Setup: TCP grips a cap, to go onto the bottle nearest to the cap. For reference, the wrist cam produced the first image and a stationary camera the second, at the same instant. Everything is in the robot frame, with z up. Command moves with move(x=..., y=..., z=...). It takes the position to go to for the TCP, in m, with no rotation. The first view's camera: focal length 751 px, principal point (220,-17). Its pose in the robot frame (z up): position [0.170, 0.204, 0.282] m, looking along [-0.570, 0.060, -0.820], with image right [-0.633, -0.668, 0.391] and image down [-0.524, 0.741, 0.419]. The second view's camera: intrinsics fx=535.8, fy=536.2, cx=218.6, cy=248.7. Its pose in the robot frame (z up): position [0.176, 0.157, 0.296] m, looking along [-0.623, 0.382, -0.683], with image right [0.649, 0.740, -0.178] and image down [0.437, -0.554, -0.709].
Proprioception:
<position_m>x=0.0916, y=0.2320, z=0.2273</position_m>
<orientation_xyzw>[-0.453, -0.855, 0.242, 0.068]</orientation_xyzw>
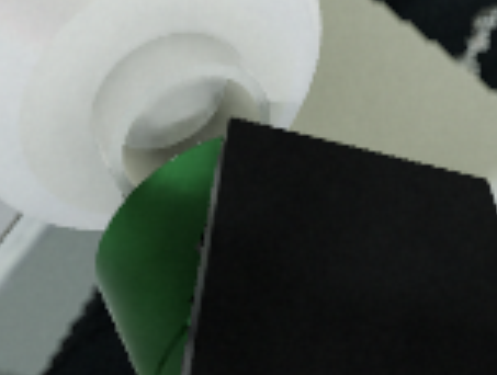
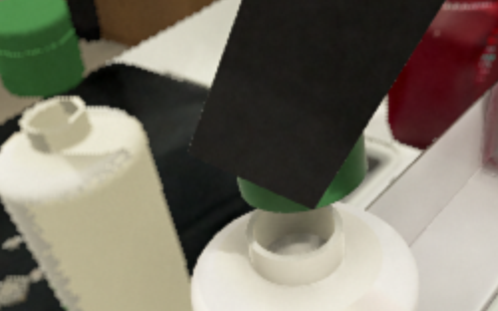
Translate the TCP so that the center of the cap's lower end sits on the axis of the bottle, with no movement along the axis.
move(x=0.0906, y=0.2279, z=0.2273)
